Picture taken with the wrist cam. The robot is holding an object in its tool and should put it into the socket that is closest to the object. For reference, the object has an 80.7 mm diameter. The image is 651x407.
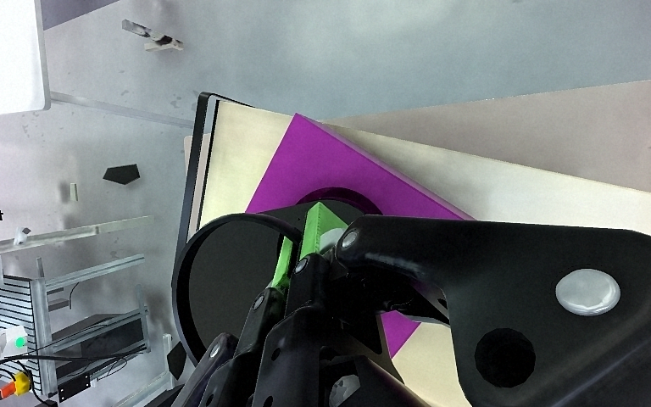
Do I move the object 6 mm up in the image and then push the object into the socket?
Yes. It's already straight, so go ahead.
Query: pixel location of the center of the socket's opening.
(334, 246)
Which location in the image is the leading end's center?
(333, 255)
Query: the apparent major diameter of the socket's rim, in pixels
120
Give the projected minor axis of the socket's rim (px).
108
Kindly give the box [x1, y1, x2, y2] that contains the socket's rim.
[282, 186, 394, 304]
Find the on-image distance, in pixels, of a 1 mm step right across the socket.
1.4
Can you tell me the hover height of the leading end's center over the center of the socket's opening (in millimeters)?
1
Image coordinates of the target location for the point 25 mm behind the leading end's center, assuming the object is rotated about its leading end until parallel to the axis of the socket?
(318, 265)
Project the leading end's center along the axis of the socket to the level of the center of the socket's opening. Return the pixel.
(334, 255)
